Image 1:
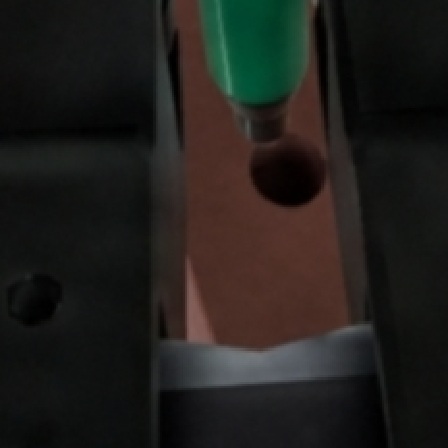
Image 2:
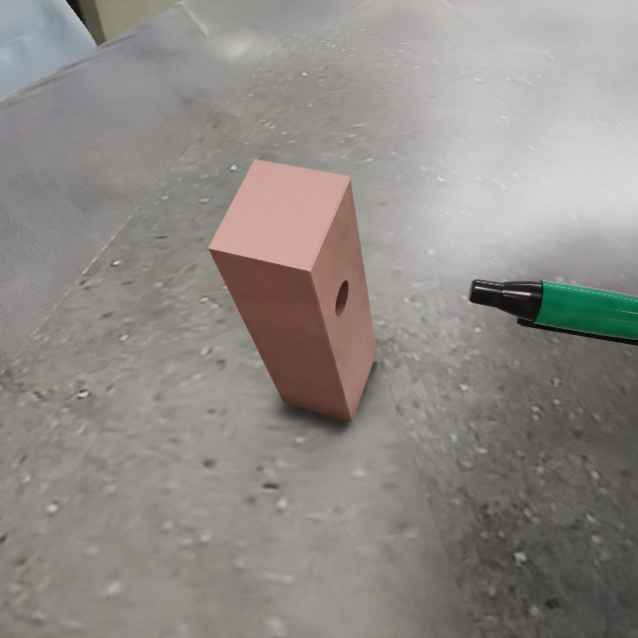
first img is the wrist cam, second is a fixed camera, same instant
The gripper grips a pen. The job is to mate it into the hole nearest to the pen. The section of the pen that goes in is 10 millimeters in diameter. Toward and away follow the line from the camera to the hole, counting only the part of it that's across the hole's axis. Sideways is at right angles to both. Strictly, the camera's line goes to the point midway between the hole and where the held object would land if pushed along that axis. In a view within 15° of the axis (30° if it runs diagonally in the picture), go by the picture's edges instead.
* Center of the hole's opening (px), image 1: (288, 169)
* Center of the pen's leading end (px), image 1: (263, 122)
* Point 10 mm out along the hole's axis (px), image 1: (300, 145)
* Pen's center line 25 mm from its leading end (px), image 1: (255, 27)
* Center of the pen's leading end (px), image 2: (470, 290)
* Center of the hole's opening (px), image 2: (342, 298)
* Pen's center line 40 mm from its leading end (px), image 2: (622, 315)
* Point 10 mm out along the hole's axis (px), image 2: (376, 306)
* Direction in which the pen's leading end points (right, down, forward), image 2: [-0.98, -0.17, 0.09]
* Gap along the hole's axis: 33.4 mm
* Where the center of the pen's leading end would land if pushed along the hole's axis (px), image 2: (352, 264)
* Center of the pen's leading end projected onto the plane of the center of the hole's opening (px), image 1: (223, 205)

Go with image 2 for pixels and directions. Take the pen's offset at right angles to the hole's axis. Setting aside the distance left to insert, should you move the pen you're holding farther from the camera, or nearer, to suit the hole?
Nearer

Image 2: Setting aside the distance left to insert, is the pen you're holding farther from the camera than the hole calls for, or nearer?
Farther

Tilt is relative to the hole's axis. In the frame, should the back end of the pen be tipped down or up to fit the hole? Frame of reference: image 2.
down

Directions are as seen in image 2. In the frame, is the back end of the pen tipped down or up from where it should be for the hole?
up

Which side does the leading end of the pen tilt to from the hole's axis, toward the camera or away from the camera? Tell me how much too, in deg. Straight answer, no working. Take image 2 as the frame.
Toward, 12 degrees

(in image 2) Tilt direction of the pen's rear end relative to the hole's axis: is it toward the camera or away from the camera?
Away

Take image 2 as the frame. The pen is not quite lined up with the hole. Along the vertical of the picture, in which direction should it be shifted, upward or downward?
Downward

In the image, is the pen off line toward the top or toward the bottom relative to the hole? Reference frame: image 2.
Toward the top
